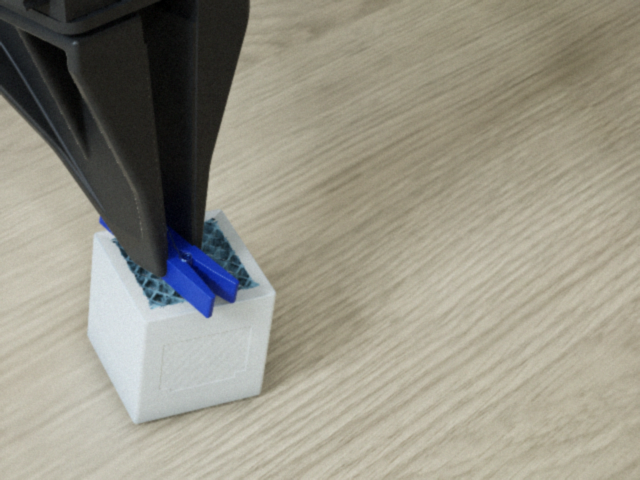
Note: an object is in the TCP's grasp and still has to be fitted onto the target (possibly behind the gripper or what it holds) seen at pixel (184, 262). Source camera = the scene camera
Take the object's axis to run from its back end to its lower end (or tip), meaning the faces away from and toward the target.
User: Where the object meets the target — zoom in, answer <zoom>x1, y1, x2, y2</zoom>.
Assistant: <zoom>10, 90, 390, 470</zoom>
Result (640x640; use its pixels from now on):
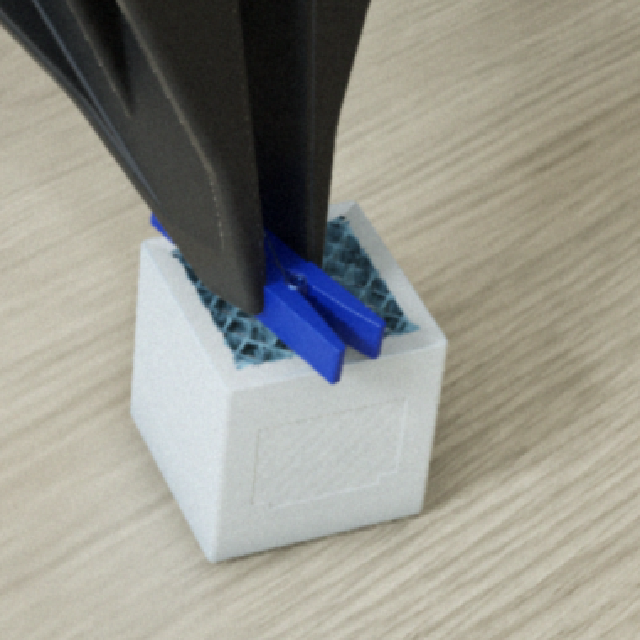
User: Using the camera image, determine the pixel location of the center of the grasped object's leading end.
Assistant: (259, 291)
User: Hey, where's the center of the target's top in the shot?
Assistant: (293, 290)
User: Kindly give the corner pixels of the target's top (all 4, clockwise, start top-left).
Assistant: (137, 238), (356, 197), (452, 343), (224, 393)
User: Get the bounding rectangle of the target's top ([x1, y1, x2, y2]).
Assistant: [137, 197, 452, 393]
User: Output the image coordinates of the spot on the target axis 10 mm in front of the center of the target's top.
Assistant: (298, 243)
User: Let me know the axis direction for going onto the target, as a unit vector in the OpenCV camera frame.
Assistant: [-0.13, 0.77, 0.62]
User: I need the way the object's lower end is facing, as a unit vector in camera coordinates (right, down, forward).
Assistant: [-0.18, 0.72, 0.67]
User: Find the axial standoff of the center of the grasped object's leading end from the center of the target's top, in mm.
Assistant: 4
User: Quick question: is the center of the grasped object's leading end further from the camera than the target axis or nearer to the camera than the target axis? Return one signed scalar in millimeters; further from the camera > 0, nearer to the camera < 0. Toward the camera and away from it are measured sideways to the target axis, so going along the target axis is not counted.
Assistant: -6
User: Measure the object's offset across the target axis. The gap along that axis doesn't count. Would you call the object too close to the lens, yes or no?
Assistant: Yes
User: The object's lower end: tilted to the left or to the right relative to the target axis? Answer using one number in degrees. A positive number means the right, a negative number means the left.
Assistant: -3
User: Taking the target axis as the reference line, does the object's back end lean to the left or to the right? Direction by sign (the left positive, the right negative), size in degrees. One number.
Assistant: -3
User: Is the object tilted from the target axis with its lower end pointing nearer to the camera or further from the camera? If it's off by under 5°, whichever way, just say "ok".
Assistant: ok
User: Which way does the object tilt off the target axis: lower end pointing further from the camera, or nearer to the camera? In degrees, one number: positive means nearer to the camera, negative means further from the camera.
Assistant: -4
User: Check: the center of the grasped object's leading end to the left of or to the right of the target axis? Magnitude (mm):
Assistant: 5 mm left
